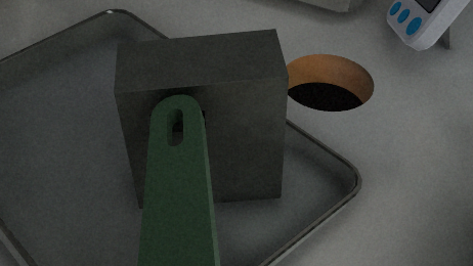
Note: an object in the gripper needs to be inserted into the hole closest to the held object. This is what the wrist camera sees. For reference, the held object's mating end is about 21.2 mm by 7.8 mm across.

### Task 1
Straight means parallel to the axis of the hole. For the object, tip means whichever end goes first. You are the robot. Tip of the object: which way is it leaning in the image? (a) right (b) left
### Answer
a

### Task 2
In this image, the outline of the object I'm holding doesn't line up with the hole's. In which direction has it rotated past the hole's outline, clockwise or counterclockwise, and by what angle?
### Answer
Counterclockwise, 11°.

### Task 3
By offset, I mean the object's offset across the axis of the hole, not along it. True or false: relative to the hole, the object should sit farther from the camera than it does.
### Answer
True

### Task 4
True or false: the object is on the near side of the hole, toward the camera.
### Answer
True

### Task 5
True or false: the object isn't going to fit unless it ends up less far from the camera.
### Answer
False

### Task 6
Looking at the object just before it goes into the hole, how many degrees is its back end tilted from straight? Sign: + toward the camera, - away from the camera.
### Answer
-5°

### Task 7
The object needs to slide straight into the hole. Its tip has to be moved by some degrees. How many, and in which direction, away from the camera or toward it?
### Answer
5 degrees, away from the camera.

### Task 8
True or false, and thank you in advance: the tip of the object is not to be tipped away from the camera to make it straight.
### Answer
False
